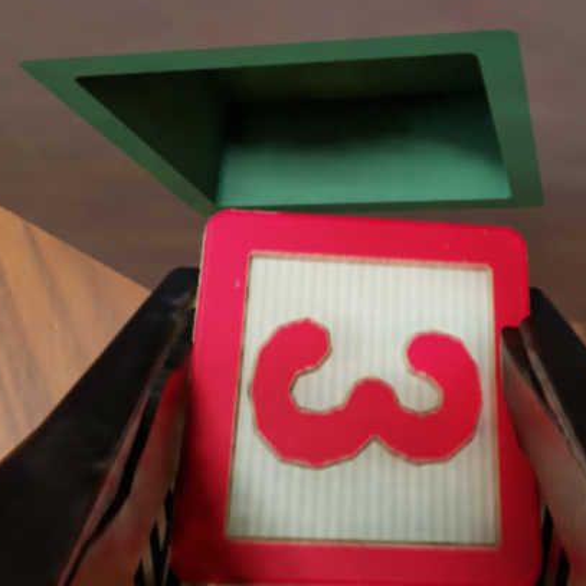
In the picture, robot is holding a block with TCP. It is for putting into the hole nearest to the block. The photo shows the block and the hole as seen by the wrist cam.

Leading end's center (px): (352, 256)
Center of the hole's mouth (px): (320, 145)
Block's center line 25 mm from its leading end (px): (343, 522)
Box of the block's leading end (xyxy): [208, 205, 526, 294]
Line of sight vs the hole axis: 68.7 deg
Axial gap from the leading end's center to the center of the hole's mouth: 8 mm
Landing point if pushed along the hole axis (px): (356, 184)
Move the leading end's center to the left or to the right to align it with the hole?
Left
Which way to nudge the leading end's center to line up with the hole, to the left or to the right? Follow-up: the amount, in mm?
Left, 4 mm
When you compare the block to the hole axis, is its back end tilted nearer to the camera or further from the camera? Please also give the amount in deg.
Further, 0.6 deg
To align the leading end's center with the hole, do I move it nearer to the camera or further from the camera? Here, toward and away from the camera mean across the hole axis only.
Nearer
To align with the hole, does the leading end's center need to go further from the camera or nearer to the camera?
Nearer
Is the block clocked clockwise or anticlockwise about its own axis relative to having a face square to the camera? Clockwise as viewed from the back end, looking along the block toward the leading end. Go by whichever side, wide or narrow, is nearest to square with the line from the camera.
Clockwise
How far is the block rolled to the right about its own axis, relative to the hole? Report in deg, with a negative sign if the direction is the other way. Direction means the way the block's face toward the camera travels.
19.2
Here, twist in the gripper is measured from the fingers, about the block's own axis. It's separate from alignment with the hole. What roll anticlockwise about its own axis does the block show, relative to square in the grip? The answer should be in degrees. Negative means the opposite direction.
-6.3
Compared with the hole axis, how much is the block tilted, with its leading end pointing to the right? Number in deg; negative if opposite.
-0.8
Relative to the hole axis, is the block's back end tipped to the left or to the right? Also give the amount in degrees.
Right, 0.8 deg
